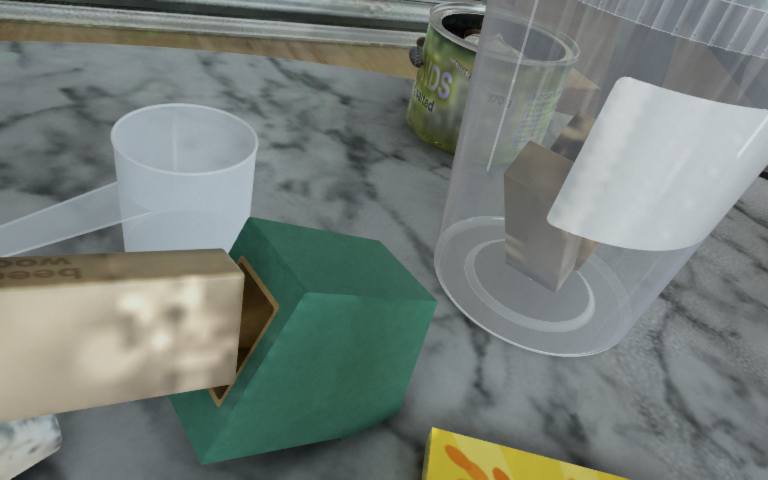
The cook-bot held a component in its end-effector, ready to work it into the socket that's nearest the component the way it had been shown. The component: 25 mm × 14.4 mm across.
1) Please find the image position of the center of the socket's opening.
[230, 330]

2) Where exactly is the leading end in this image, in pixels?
[230, 314]

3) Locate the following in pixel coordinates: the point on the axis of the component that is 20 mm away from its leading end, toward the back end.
[126, 325]

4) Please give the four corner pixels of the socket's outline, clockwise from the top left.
[240, 260], [275, 309], [219, 401], [190, 349]

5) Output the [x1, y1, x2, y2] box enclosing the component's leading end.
[216, 246, 246, 385]

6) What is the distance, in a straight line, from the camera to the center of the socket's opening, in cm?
14.0 cm

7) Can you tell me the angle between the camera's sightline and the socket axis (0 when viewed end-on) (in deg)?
54

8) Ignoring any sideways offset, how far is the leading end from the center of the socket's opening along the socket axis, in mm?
7.7 mm

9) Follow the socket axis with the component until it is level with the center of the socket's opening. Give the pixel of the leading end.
[259, 315]

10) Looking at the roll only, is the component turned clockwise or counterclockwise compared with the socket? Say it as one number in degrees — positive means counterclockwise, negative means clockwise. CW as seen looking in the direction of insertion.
16

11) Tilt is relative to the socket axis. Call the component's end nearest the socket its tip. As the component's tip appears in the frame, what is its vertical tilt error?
Tip tilted up

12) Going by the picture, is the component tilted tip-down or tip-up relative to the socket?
tip-up

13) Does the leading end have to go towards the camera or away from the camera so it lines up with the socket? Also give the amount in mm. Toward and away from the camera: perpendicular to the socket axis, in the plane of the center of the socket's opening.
10.3 mm away

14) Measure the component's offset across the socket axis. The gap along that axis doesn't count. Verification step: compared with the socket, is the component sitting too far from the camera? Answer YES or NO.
NO

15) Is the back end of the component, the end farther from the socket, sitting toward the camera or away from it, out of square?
Away from it

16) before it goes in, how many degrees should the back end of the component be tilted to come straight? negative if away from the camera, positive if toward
+19°
